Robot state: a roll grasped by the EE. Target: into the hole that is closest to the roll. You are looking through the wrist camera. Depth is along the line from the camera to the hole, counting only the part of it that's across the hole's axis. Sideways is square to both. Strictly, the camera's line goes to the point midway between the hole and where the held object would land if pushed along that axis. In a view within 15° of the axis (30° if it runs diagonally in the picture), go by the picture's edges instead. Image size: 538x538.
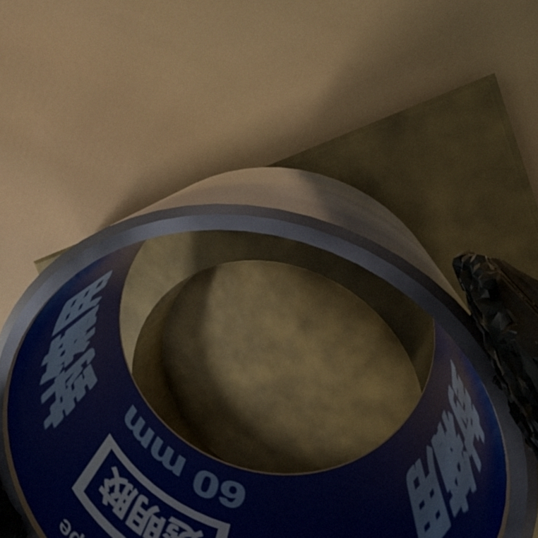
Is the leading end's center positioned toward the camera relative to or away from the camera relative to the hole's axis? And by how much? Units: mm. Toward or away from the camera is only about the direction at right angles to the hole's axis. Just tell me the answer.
Toward, 24.9 mm
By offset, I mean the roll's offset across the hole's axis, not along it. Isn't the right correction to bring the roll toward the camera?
No
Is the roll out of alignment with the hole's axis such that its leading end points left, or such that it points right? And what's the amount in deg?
Left, 8°
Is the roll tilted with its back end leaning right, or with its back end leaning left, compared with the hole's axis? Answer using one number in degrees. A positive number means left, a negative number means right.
-8
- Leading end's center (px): [266, 338]
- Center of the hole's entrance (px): [262, 404]
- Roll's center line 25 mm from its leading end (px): [252, 387]
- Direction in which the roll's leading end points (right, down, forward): [0.24, -0.27, 0.93]
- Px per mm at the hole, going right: 3.6
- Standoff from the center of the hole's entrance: 13.8 mm
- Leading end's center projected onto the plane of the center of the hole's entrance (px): [278, 320]
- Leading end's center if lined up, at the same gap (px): [249, 429]
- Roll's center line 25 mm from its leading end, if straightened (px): [235, 383]
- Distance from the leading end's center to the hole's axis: 26.2 mm
